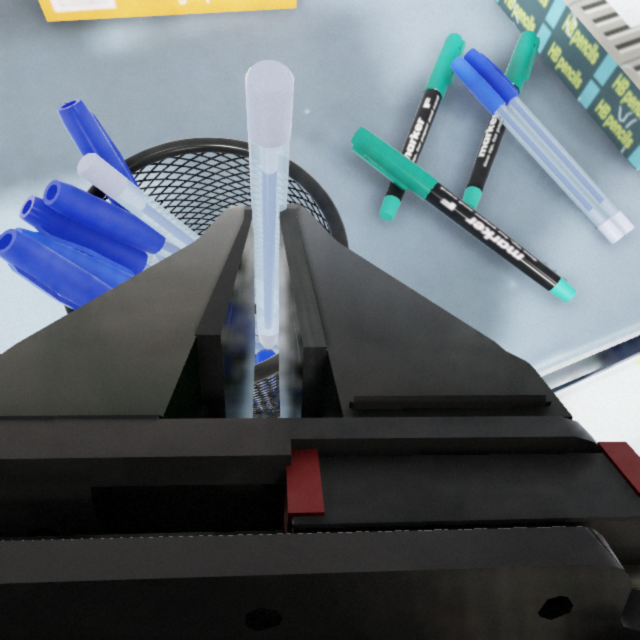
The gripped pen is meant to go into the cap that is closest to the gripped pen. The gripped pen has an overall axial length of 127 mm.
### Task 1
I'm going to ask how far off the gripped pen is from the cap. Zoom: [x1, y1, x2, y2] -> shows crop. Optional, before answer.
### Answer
[220, 300, 320, 400]
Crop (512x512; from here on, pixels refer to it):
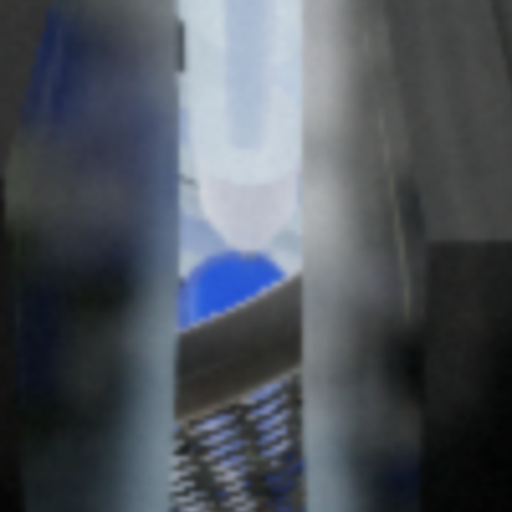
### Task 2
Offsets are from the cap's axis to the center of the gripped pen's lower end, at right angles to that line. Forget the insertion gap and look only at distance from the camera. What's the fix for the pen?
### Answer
Move it away from the camera.
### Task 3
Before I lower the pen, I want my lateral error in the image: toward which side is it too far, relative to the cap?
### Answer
The right.
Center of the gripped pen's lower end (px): (248, 259)
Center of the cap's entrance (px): (236, 306)
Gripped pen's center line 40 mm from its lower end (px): (249, 33)
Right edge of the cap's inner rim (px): (285, 305)
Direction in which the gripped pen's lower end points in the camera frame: [-0.09, 0.38, 0.92]
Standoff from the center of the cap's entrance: 19.1 mm
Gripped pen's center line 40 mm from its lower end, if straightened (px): (246, 30)
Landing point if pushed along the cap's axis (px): (249, 341)
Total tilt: 0.4°
